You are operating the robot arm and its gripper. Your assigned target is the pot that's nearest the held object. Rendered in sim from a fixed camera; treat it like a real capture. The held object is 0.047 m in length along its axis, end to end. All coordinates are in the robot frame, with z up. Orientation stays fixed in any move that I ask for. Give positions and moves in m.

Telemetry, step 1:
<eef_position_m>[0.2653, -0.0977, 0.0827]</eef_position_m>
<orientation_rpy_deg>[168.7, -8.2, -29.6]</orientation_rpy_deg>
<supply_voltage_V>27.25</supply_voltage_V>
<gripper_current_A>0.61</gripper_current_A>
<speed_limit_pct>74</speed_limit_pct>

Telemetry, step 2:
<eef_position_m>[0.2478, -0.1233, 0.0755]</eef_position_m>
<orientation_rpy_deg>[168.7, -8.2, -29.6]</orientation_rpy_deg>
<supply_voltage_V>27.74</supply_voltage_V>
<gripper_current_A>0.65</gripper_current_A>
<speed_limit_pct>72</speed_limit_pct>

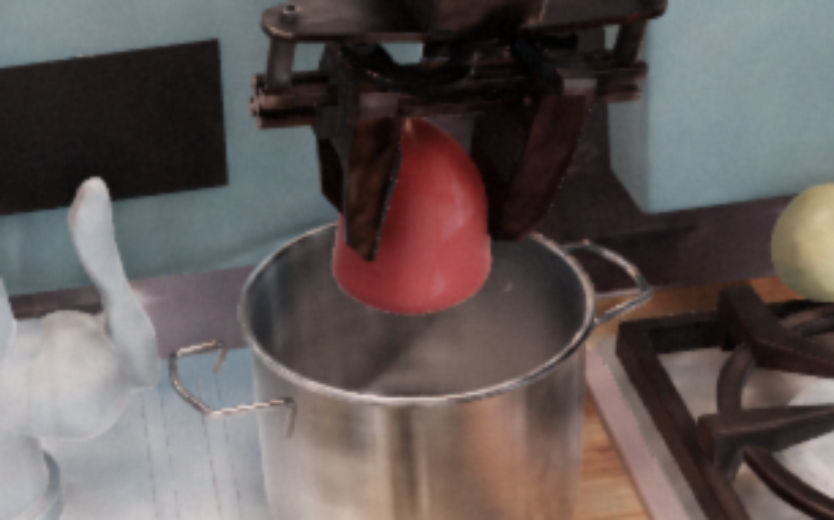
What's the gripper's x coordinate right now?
0.2478 m
